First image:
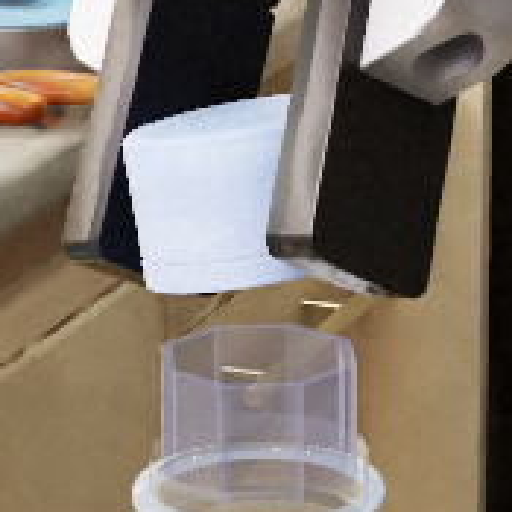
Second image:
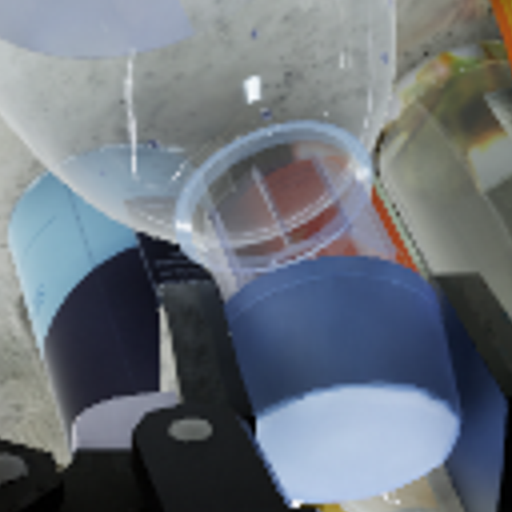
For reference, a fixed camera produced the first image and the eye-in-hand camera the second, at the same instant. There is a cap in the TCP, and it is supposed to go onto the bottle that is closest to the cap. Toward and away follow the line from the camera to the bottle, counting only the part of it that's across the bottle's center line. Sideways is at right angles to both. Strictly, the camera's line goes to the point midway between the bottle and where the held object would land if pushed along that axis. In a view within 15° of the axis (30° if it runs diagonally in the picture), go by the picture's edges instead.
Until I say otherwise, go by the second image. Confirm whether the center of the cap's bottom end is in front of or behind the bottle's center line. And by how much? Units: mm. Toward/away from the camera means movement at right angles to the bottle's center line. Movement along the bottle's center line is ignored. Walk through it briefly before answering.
The second image: leading end at (326, 326), bottle at (316, 291)
The first image: leading end at (269, 263), bottle at (257, 355)
Let g be the gap along the axis, d the offset away from the second image's camera, and s the offset to the right in the second image
s ≈ -0.8 mm
In the second image it looks 4.7 mm out along the axis: 0.83 g + 0.56 d = 4.7
In the first image it looks 11.1 mm out along the axis: 0.94 g - 0.3 d - 0.13 s = 11.1
Solving: g = 9.8 mm, d = -6.1 mm
So: 6.1 mm in front
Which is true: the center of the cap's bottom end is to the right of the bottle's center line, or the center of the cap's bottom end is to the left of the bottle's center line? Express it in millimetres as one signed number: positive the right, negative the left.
-0.8
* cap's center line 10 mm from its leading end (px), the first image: (254, 182)
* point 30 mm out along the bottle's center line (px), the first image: (255, 113)
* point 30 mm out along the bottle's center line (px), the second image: (397, 470)
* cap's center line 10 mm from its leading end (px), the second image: (336, 391)
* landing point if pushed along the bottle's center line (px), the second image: (301, 271)
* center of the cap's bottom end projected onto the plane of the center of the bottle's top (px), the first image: (270, 339)
